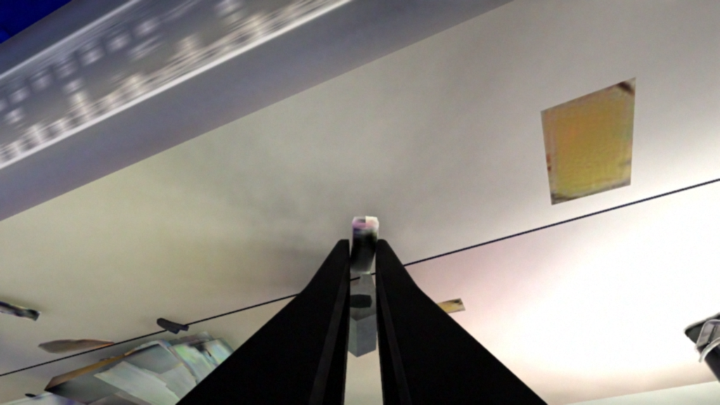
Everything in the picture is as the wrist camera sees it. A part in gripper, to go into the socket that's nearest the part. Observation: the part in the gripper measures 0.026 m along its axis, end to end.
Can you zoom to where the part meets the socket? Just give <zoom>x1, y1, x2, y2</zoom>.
<zoom>290, 190, 460, 360</zoom>
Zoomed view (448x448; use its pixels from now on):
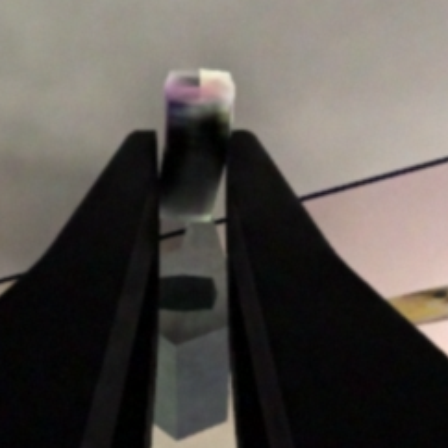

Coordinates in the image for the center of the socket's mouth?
(183, 292)

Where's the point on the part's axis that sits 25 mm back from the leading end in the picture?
(198, 91)

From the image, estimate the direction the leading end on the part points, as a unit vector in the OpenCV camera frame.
[-0.06, 0.63, 0.77]

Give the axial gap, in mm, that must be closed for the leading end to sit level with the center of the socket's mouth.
9 mm

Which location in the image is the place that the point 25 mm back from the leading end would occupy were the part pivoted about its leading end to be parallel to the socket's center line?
(185, 63)

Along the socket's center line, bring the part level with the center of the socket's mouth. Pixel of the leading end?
(185, 247)

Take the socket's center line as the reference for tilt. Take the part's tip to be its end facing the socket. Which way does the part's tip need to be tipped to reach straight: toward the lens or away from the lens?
Toward the lens, by 9°.

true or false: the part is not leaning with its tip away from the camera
false

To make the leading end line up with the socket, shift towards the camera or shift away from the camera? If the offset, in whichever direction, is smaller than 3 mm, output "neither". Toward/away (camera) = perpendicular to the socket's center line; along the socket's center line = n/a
Towards

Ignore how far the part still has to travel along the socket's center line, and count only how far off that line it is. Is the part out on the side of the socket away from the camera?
Yes
